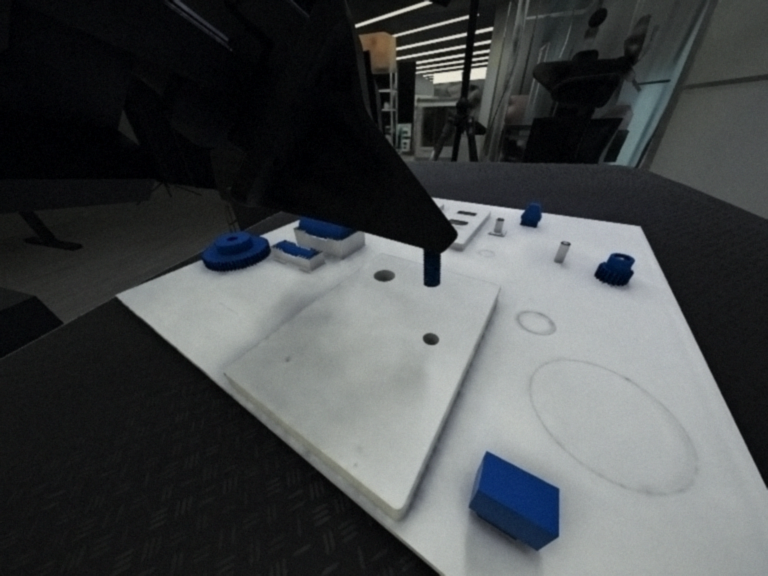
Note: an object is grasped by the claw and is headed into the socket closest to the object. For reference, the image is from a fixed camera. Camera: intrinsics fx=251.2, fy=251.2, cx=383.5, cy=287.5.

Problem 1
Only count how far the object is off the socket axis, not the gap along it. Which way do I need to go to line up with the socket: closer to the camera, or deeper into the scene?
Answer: Closer to the camera.

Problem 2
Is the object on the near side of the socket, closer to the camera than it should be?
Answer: No

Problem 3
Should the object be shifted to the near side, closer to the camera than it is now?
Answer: Yes

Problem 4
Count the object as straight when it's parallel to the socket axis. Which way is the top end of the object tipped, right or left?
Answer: It's tipped left.

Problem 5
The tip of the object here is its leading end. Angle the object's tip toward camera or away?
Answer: away

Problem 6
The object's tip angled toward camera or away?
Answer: toward

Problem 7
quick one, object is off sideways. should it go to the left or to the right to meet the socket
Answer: to the right

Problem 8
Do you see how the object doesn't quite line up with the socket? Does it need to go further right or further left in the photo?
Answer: It needs to go further right.

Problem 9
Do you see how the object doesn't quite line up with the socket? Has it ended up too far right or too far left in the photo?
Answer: It's ended up too far left.
